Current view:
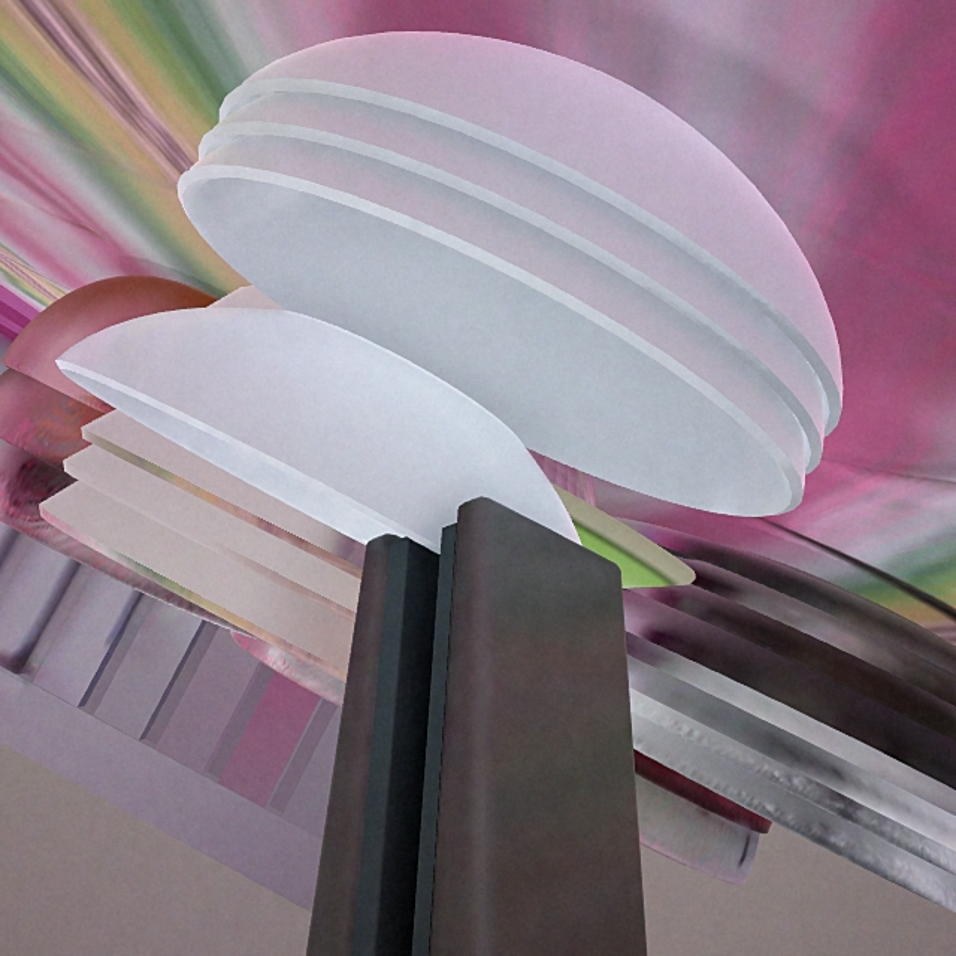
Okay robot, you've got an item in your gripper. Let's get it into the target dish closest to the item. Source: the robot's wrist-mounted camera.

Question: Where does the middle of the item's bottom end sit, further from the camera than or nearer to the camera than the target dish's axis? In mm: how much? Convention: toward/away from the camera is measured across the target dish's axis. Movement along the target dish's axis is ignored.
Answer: Further, 22 mm

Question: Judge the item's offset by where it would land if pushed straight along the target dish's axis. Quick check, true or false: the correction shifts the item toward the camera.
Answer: True

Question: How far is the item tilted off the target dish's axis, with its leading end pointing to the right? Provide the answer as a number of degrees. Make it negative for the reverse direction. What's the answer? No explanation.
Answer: 1

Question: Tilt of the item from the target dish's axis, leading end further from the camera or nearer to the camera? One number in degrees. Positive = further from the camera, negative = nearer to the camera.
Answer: 1
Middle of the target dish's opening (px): (482, 365)
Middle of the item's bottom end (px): (396, 386)
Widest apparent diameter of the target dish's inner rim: 663 px
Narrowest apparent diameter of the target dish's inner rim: 143 px
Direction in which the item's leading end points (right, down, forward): [0.46, -0.88, 0.14]
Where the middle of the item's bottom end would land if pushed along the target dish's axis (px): (407, 364)
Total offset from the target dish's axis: 24 mm
